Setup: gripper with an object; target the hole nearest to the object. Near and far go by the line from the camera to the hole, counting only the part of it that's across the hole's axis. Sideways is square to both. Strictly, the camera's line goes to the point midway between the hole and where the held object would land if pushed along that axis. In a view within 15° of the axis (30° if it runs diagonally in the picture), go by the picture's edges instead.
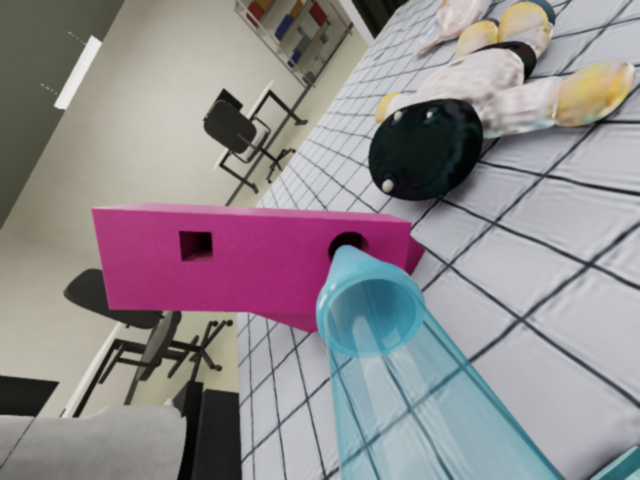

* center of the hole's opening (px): (349,252)
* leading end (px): (346,255)
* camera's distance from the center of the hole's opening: 11.2 cm
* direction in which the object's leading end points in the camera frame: [-0.06, -0.34, 0.94]
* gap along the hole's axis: 1.8 mm
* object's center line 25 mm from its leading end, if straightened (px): (356,274)
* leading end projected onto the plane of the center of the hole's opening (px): (345,254)
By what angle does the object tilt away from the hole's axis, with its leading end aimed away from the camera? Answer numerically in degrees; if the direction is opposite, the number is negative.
-5.9
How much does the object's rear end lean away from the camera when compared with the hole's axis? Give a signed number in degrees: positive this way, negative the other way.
+5.9
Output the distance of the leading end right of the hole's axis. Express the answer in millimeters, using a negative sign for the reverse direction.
-2.0
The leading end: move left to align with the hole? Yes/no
no
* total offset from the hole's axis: 2.0 mm
